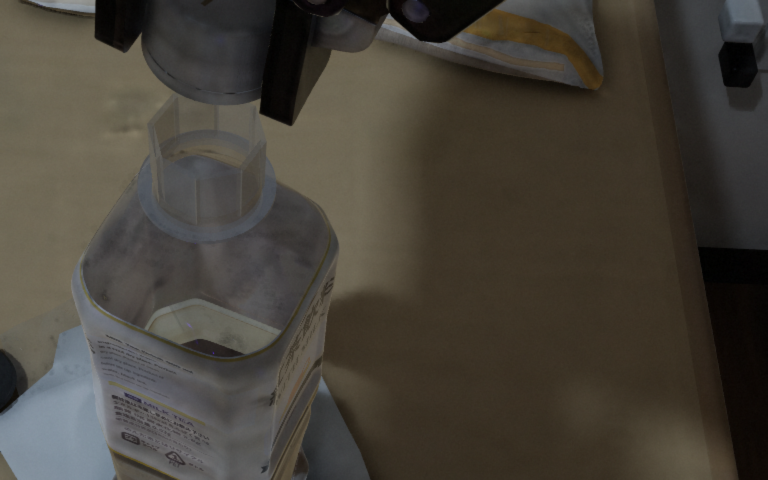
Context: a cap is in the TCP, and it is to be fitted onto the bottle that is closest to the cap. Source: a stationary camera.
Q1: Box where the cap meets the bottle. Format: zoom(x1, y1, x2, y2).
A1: zoom(30, 0, 350, 320)
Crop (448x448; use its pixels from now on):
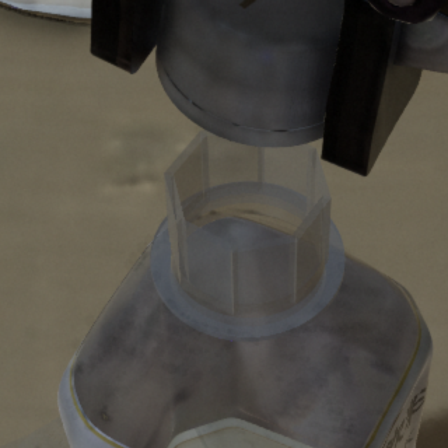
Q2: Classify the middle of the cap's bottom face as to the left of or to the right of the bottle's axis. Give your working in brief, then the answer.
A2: Lower end at x=262, y=64, bottle at x=248, y=185
Gap along the axis ≈ 22.3 mm
Pushed straight on, it lands at x=263, y=155
Its miss has a component of 14.9 px to the right
Scale that way ≈ 6.26 px/mm
Offset = 14.9 / 6.26 = 2.4 mm
Answer: Right
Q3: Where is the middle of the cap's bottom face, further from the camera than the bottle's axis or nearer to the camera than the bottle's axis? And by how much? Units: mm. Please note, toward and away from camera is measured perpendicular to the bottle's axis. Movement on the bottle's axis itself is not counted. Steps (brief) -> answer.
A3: Lower end at x=262, y=64, bottle at x=248, y=185
Gap along the axis ≈ 22.3 mm
Pushed straight on, it lands at x=263, y=155
Its miss has a component of 29.9 px further from the camera
Scale that way ≈ 4.93 px/mm
Offset = 29.9 / 4.93 = 6.1 mm
Answer: 6.1 mm further
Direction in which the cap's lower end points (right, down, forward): [-0.21, 0.53, 0.82]
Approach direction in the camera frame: [-0.11, 0.54, 0.84]
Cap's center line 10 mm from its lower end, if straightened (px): x=262, y=19
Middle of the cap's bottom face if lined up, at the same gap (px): x=247, y=95
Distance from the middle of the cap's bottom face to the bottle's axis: 6.5 mm
